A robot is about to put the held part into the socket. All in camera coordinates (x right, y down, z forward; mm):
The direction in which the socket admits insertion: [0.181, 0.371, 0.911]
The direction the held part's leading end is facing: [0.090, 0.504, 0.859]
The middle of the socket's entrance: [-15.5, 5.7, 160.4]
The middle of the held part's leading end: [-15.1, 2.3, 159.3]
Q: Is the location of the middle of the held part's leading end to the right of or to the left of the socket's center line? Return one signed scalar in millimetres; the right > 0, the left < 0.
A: 0.8

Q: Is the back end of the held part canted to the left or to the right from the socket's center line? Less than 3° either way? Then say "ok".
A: Right

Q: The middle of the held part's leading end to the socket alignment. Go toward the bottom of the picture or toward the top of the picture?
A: Down

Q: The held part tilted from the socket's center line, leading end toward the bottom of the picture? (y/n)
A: Yes
